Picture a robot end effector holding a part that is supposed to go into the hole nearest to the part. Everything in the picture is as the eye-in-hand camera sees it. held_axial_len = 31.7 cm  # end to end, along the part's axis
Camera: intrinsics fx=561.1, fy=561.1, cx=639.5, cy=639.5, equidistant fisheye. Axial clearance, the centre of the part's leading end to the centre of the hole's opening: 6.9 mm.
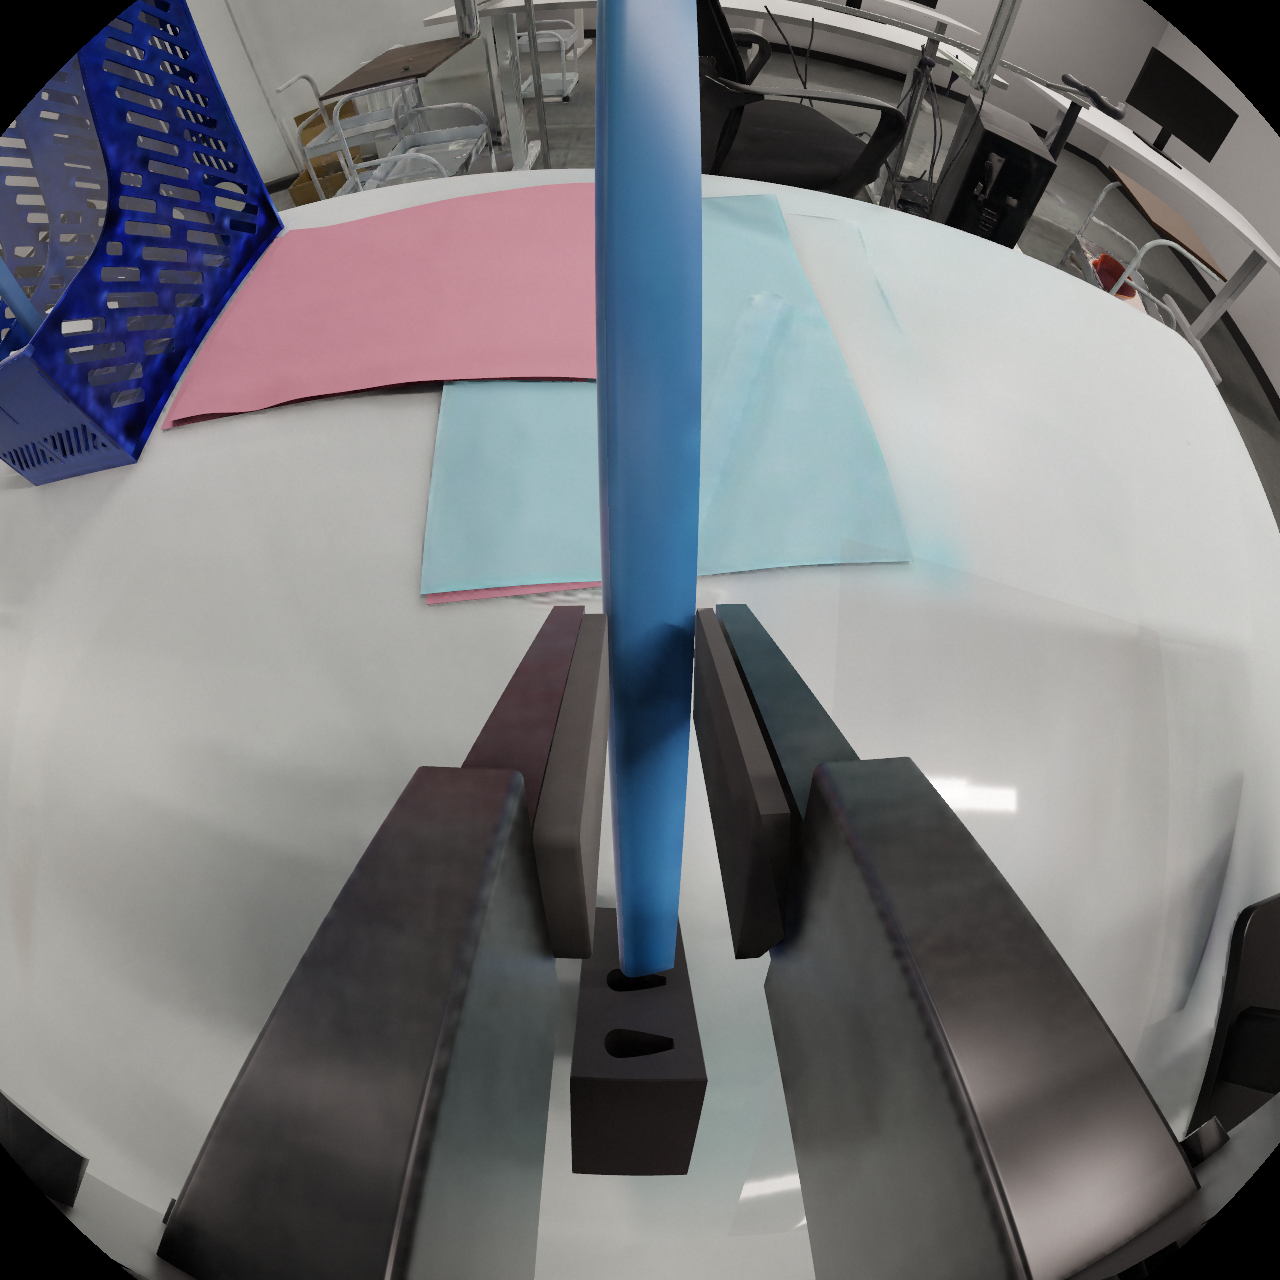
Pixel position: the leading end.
[646, 964]
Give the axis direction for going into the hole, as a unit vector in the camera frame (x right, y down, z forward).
[-0.06, 1.00, 0.08]
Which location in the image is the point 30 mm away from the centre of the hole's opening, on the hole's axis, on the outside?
[643, 881]
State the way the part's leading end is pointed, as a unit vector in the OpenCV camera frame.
[0.00, 0.89, 0.45]
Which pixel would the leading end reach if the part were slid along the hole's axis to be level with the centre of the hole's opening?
[644, 984]
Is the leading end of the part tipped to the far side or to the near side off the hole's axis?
Far side
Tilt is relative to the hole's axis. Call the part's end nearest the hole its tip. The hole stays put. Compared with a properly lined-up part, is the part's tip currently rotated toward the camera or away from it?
The tip is rotated 22° away from the camera.
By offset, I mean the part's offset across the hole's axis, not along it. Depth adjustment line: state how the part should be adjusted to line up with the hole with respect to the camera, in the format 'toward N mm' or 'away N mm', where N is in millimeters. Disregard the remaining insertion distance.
away 1.5 mm
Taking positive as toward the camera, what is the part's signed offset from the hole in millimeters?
+1.5 mm
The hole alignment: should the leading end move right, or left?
Left
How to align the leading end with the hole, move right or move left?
Left
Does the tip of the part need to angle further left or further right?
Further left
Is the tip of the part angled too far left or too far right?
Too far right
